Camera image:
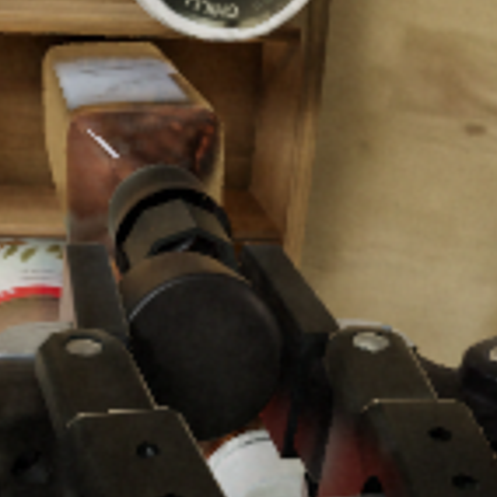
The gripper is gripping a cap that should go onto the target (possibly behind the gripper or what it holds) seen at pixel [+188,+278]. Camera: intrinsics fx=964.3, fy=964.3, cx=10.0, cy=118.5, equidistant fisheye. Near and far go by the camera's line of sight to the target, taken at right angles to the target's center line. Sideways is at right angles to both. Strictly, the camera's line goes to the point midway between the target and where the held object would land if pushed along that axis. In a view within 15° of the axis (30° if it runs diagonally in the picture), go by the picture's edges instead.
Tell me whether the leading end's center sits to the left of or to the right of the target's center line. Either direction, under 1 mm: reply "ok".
left
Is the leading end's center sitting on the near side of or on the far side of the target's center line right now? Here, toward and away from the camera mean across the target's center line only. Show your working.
Leading end at (176, 326), target at (188, 278)
Gap along the axis ≈ 26.4 mm
Pushed straight on, it lands at (150, 264)
Its miss has a component of 28.3 px to the near side
Scale that way ≈ 4.56 px/mm
Offset = 28.3 / 4.56 = 6.2 mm
Answer: near side
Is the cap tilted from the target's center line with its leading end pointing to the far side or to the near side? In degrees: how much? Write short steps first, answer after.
Leading end at (176, 326)
20 mm back along its center line: (202, 360)
If it were straight, that would be at (201, 387)
The difference has a component of 22.1 px to the near side
At about 5.53 px/mm, that's 22.1 / 5.53 = 4.0 mm
Its tail end leans asin(4.0 / 20) = 12° that way, so its leading end points to the far side
Answer: 12° to the far side
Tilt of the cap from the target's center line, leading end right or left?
left
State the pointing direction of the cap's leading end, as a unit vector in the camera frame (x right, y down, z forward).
[-0.03, -0.04, 1.00]
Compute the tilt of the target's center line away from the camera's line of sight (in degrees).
28
